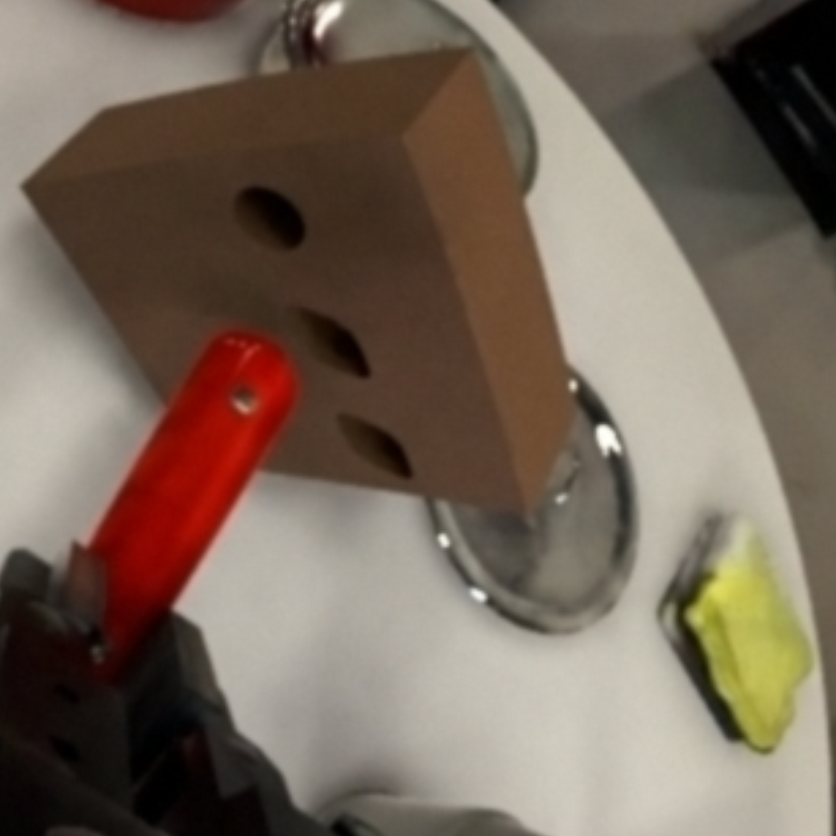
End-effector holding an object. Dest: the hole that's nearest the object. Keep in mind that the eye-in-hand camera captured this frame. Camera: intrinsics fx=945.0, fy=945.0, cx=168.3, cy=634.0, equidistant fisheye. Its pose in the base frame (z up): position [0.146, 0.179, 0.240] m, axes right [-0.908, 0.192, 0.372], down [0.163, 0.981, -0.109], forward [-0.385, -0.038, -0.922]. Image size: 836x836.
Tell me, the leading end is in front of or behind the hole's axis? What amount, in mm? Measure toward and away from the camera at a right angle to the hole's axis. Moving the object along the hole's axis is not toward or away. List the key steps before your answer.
Leading end at (269, 345), hole at (328, 341)
Gap along the axis ≈ 9.7 mm
Pushed straight in, it lands at (293, 312)
Its miss has a component of 4.8 px toward the viewer
Scale that way ≈ 3.17 px/mm
Offset = 4.8 / 3.17 = 1.5 mm
=> In front, 1.5 mm
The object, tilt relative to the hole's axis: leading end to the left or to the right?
Left
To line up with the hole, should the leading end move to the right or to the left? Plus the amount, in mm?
Right, 8.7 mm
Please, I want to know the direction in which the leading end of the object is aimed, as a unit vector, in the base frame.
[-0.67, -0.74, 0.01]
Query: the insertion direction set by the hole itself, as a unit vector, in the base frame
[-0.72, -0.69, 0.00]
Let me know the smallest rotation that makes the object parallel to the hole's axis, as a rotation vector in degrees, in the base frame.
[0, 0, -4]
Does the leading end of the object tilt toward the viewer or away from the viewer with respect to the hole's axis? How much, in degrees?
Toward, 1°
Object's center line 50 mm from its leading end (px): (137, 562)
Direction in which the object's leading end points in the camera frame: [0.47, -0.83, 0.28]
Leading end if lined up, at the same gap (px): (305, 375)
